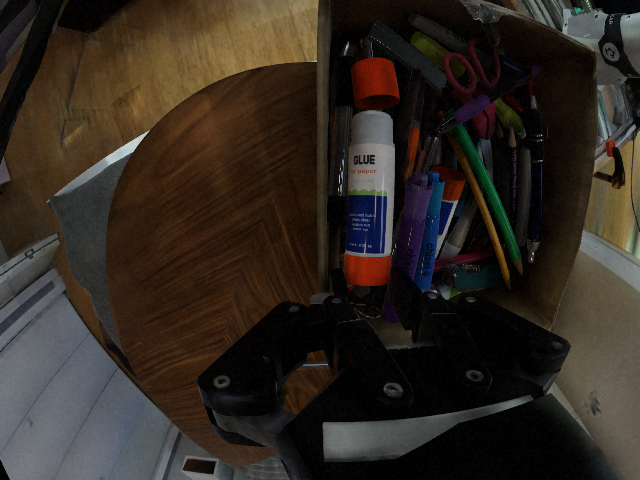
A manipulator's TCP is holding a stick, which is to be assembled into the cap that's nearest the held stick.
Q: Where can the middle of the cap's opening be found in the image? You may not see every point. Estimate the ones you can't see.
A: x=377, y=102

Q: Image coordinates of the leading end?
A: x=372, y=116

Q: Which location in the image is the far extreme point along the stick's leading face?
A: x=373, y=122

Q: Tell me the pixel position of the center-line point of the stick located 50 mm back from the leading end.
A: x=372, y=200

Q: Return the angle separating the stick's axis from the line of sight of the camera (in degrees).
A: 68.8°

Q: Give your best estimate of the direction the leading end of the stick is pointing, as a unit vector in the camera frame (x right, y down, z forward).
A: [0.02, -1.00, -0.08]

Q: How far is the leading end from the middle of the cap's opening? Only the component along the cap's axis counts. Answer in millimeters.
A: 10 mm

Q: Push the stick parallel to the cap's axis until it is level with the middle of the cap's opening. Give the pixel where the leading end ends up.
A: x=369, y=101

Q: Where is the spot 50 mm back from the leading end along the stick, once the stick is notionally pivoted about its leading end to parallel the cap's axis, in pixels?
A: x=382, y=200

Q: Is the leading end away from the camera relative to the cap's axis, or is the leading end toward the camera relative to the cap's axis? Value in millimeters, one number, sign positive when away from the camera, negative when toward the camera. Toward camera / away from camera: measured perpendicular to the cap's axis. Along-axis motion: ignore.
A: -3

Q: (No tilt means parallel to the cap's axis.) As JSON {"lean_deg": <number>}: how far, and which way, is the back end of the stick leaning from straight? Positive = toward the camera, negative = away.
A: {"lean_deg": 2.6}

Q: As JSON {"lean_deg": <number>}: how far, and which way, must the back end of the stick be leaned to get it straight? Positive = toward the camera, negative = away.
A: {"lean_deg": -2.6}

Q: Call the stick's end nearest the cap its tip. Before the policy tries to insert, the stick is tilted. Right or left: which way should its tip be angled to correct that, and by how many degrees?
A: Left, 6.6 degrees
